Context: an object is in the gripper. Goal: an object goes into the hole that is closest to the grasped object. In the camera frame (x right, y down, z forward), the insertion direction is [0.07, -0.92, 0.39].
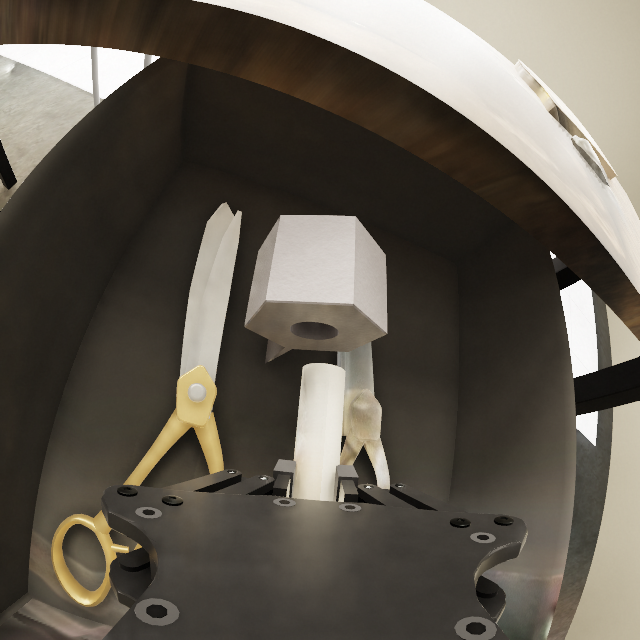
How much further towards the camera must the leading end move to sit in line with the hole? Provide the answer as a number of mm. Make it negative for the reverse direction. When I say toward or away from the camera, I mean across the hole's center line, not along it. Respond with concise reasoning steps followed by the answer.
Leading end at x=324, y=369, hole at x=314, y=331
Gap along the axis ≈ 15.7 mm
Pushed straight in, it lands at x=326, y=335
Its miss has a component of 3.1 px away from the camera
Scale that way ≈ 0.81 px/mm
Offset = 3.1 / 0.81 = 3.8 mm
Answer: 3.8

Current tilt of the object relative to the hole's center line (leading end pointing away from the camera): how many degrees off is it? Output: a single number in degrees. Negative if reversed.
3
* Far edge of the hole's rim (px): x=313, y=339
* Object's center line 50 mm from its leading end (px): x=314, y=488
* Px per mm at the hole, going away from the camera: 0.8
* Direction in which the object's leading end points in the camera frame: [0.08, -0.90, 0.44]
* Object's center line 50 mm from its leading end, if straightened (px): x=315, y=488
